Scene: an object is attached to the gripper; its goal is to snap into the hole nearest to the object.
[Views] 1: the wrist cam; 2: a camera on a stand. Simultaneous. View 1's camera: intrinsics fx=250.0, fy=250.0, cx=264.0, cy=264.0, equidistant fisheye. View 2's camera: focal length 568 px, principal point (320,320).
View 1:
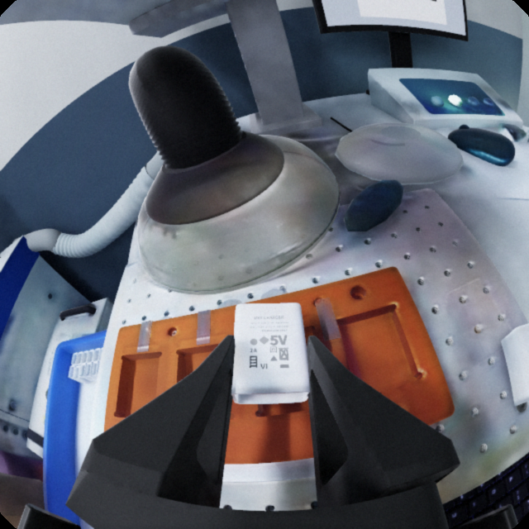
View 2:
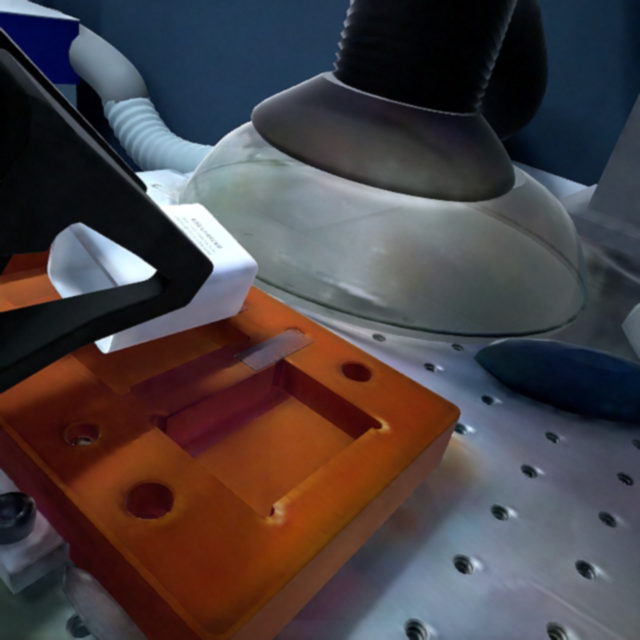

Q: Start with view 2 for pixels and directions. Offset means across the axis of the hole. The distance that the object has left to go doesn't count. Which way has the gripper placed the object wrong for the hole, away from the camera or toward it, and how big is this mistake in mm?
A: Away from the camera, 8.9 mm.

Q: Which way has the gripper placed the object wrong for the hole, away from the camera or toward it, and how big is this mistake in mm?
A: Away from the camera, 8.9 mm.

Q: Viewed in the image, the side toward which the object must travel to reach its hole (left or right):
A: Right

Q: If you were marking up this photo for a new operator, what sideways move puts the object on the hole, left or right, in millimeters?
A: Right, 1.2 mm

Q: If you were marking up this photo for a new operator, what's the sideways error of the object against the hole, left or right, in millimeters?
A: Left, 1.2 mm

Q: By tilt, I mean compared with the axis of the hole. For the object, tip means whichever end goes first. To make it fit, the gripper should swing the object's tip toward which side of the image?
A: Right

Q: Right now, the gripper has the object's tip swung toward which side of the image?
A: Left

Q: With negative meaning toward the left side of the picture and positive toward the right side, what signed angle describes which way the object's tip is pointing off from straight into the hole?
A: -10°

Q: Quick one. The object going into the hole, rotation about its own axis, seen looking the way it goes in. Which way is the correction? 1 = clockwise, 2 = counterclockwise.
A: 2

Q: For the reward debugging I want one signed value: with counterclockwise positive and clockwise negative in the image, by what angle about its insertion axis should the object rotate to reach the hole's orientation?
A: 4°

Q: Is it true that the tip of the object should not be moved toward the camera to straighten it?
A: No
